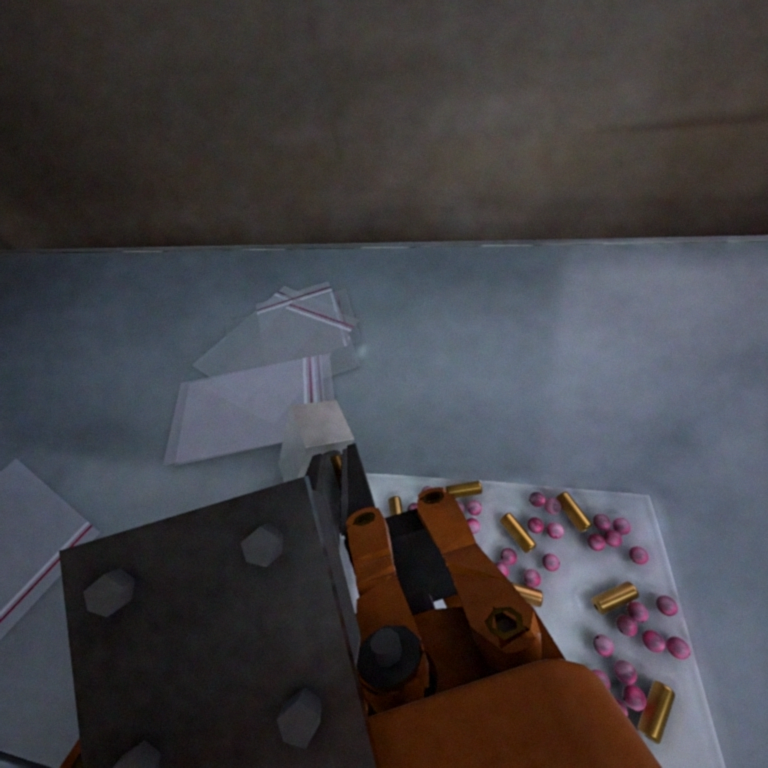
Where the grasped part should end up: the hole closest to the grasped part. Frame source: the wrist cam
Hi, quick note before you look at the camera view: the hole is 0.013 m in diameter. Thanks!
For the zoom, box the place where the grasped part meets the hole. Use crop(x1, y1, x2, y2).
crop(280, 400, 380, 500)
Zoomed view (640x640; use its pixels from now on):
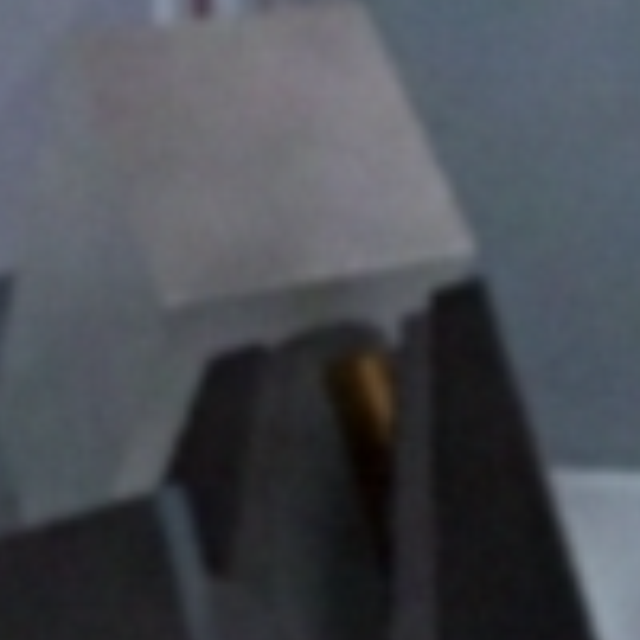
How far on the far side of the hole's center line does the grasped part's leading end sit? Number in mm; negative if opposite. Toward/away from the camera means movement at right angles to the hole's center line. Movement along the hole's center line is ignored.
-8
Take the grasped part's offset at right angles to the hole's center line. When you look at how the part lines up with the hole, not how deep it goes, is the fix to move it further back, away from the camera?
Yes
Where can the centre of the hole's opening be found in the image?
(314, 371)
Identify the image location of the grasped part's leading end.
(347, 375)
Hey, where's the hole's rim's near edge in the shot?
(298, 332)
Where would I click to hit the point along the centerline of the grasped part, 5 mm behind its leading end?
(369, 430)
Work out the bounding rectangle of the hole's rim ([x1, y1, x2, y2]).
[235, 320, 391, 420]
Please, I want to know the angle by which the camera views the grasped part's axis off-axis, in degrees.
61°
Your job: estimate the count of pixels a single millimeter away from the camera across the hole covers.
6.3
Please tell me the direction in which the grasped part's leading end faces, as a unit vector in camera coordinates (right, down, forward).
[-0.40, -0.71, 0.58]
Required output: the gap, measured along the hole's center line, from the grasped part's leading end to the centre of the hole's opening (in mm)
6 mm
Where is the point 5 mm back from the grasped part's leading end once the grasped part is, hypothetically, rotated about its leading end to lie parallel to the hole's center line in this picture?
(369, 429)
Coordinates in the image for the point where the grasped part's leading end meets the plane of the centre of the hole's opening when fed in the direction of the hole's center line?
(321, 312)
